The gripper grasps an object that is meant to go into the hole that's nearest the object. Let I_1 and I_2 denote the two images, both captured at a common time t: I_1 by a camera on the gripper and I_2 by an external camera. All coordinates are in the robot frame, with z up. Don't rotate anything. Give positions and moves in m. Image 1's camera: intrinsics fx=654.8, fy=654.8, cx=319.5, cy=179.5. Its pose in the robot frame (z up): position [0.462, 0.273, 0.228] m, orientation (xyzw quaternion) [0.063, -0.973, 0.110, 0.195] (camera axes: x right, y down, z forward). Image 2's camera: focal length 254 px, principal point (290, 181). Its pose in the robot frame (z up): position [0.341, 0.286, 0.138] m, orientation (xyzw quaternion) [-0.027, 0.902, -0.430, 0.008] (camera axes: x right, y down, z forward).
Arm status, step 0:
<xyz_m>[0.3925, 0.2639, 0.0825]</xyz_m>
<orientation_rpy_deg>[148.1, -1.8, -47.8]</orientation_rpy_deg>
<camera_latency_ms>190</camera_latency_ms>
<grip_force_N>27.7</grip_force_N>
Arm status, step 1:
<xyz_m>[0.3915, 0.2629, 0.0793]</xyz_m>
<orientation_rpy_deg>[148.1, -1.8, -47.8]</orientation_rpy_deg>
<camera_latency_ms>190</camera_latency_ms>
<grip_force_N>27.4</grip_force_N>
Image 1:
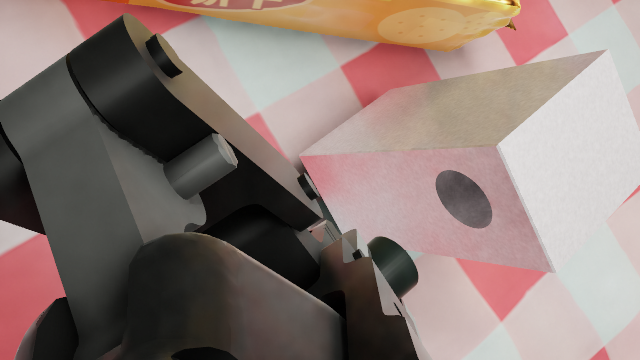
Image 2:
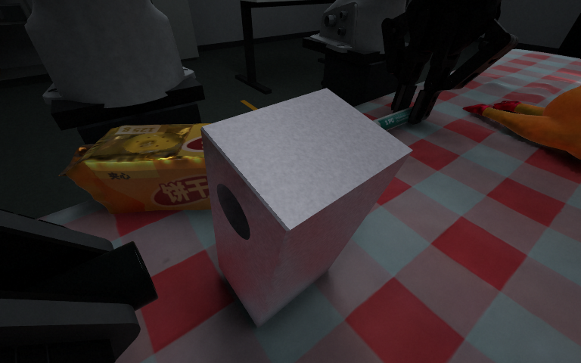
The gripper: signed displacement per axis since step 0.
[-0.0010, -0.0010, -0.0032]
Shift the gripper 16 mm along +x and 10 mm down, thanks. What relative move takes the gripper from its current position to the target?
[0.0160, 0.0000, -0.0100]
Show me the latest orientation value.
[148.1, -1.8, -47.8]
